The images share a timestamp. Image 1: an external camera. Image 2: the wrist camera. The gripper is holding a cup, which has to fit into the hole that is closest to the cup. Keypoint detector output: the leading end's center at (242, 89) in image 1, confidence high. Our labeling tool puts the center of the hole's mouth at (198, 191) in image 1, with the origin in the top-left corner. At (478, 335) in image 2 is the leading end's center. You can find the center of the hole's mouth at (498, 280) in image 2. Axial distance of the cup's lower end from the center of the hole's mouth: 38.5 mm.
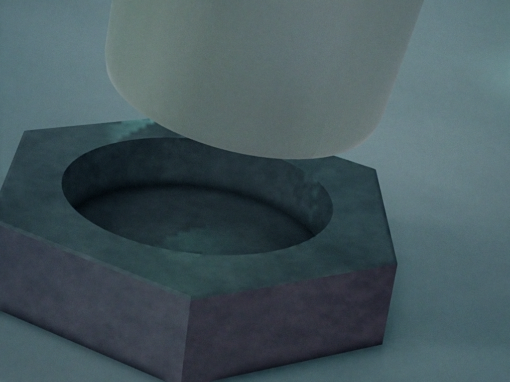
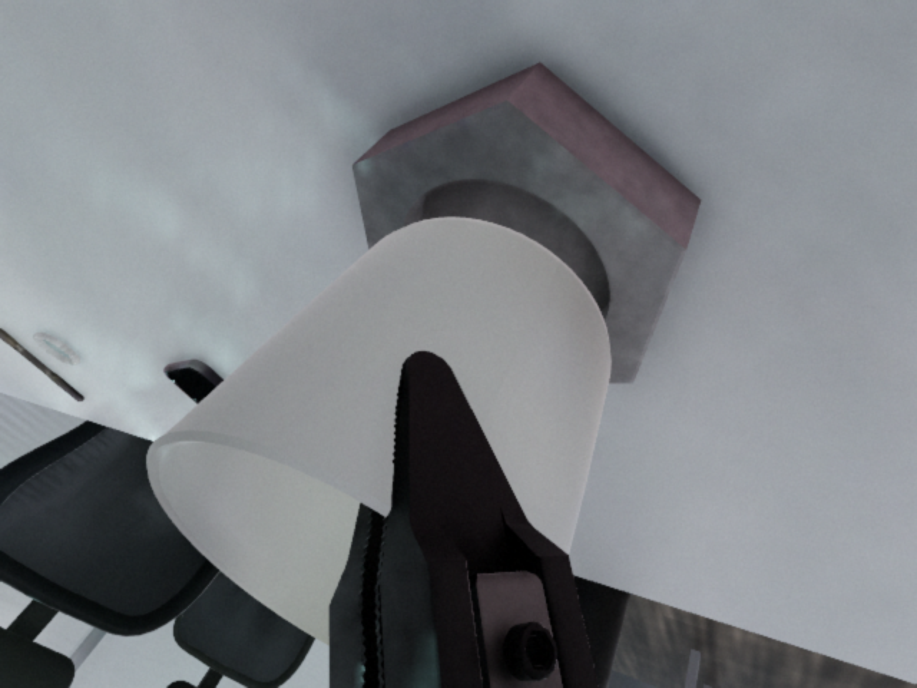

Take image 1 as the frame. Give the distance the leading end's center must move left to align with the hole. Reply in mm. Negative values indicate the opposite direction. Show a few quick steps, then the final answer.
Leading end at (242, 89), hole at (198, 191)
Gap along the axis ≈ 38.5 mm
Pushed straight in, it lands at (226, 217)
Its miss has a component of 30.9 px right
Scale that way ≈ 3.5 px/mm
Offset = 30.9 / 3.5 = 8.8 mm
So: 8.8
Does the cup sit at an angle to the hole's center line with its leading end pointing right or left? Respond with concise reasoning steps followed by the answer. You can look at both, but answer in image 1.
Leading end at (242, 89)
20 mm back along its center line: (259, 22)
If it were straight, that would be at (251, 18)
The difference has a component of 7.9 px right
At about 3.82 px/mm, that's 7.9 / 3.82 = 2.1 mm
Its back end leans asin(2.1 / 20) = 6° that way, so its leading end points left
So: Left
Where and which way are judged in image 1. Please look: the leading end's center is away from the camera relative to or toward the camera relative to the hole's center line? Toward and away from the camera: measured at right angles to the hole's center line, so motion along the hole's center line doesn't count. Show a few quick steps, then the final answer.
Image 1: leading end at (242, 89), hole at (198, 191)
Image 2: leading end at (478, 335), hole at (498, 280)
Let g be the gap along the axis, d the offset away from image 1's camera, and s the offset to the right in image 1
s ≈ 8.8 mm
In image 1 it looks 28.6 mm out along the axis: 0.91 g + 0.42 d - 0.01 s = 28.6
In image 2 it looks 3.3 mm across the axis (right is positive): -0.66 d - 0.75 s = 3.3
Solving: g = 38.4 mm, d = -15.0 mm
So: Toward
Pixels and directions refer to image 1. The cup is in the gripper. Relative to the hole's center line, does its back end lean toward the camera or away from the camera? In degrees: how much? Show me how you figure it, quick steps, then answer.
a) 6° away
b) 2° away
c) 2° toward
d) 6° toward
If it were straight, the cup would be seen about 70° from end-on
It's seen about 64° from end-on
Its back end leans 70 - 64 = 6° toward the camera, so its leading end points away from the camera
So: d
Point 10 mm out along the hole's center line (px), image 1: (202, 159)
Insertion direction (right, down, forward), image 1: [-0.12, 0.90, 0.41]
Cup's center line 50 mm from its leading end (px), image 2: (396, 472)
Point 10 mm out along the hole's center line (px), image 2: (487, 298)
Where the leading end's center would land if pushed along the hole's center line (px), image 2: (525, 254)
